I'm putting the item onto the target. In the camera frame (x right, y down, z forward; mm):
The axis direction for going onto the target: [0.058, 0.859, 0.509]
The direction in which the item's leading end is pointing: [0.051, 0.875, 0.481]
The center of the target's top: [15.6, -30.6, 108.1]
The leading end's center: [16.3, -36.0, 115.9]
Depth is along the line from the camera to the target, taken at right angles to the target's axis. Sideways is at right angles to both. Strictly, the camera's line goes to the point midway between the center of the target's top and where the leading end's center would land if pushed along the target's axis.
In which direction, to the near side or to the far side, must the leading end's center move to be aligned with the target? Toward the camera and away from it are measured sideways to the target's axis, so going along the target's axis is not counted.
near side

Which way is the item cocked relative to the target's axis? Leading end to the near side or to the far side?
near side

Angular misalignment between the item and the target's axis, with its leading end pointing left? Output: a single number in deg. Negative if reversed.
0.2
